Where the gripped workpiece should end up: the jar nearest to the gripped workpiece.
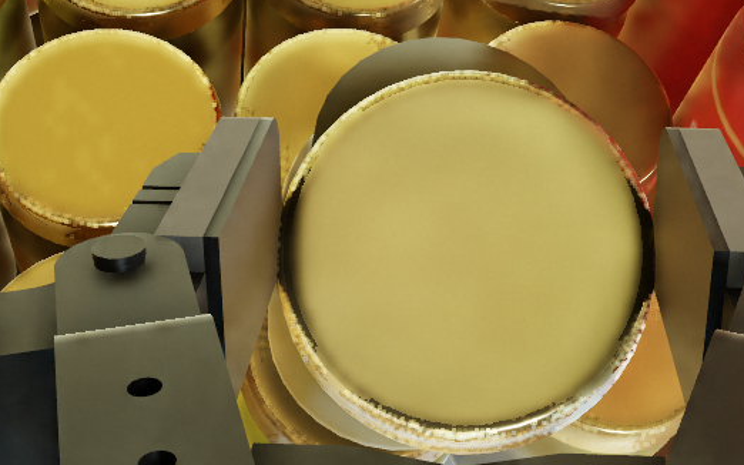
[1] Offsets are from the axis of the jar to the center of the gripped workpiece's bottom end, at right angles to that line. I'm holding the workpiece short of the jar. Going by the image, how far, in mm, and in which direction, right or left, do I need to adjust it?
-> 6.8 mm, left
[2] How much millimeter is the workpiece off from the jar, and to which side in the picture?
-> 6.8 mm to the right
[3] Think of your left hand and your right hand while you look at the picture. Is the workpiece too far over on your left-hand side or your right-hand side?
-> It's too far over on the right-hand side.
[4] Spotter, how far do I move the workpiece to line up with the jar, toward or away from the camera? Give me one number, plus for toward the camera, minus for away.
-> -19.8 mm
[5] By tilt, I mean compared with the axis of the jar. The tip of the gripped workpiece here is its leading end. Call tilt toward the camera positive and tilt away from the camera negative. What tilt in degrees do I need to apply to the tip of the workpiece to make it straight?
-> +14°
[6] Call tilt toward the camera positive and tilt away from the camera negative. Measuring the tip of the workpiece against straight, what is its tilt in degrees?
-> -14°
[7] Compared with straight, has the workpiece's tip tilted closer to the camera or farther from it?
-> Farther from the camera.
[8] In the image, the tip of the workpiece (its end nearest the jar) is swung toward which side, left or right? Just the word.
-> right
